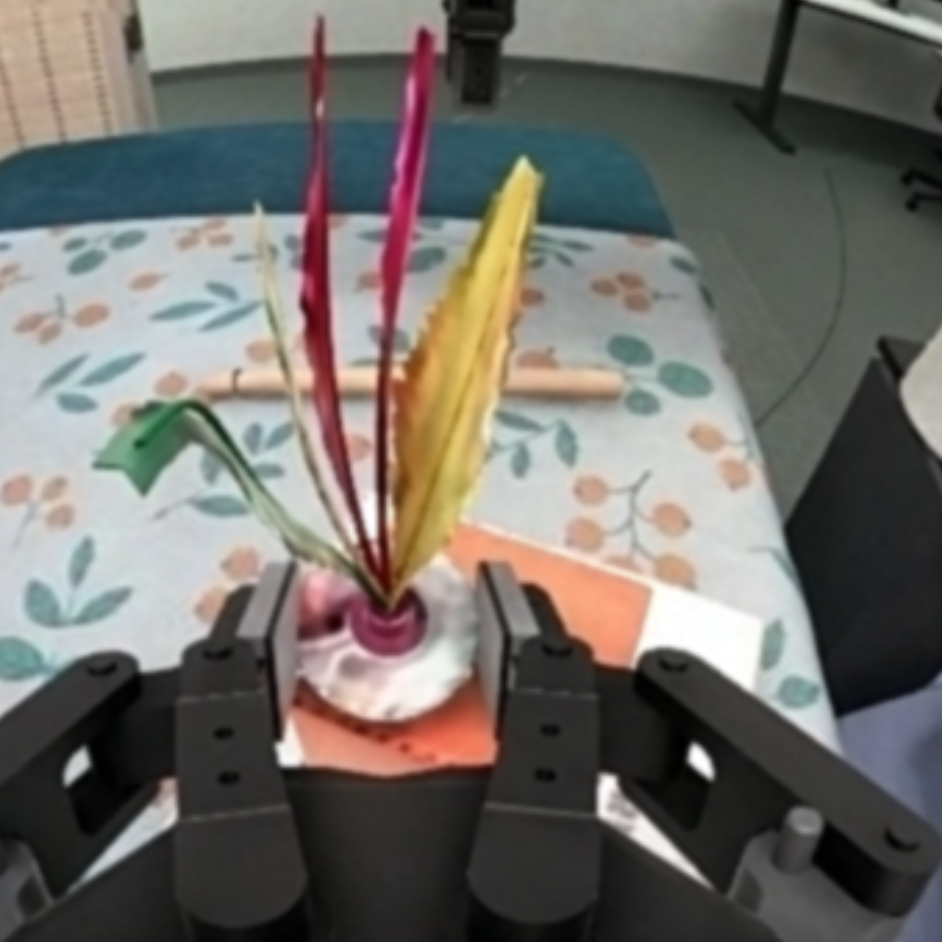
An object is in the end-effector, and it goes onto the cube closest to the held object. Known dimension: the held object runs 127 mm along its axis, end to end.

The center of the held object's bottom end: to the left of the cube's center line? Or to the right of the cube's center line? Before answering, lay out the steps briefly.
Lower end at (392, 639), cube at (482, 641)
Gap along the axis ≈ 10.2 mm
Pushed straight on, it lands at (393, 661)
Its miss has a component of 87.9 px to the left
Scale that way ≈ 4.19 px/mm
Offset = 87.9 / 4.19 = 21.0 mm
So: left
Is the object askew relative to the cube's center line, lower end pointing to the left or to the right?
left
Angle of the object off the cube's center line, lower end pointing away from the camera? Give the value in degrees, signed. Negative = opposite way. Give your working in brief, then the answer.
If it were straight, the object would be seen about 31° from end-on
It's seen about 21° from end-on
Its upper end leans 31 - 21 = 10° nearer to the camera, so its lower end points further from the camera
So: 10
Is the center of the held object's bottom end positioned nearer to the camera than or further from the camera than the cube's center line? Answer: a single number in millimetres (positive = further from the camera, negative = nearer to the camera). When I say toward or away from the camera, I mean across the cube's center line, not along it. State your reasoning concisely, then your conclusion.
Lower end at (392, 639), cube at (482, 641)
Gap along the axis ≈ 10.2 mm
Pushed straight on, it lands at (393, 661)
Its miss has a component of 25.2 px nearer to the camera
Scale that way ≈ 3.63 px/mm
Offset = 25.2 / 3.63 = 6.9 mm
So: -6.9
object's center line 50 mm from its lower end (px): (390, 532)
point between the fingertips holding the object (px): (388, 613)
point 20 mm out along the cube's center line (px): (489, 595)
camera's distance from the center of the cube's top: 17.9 cm
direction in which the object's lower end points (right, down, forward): [-0.02, 0.46, 0.89]
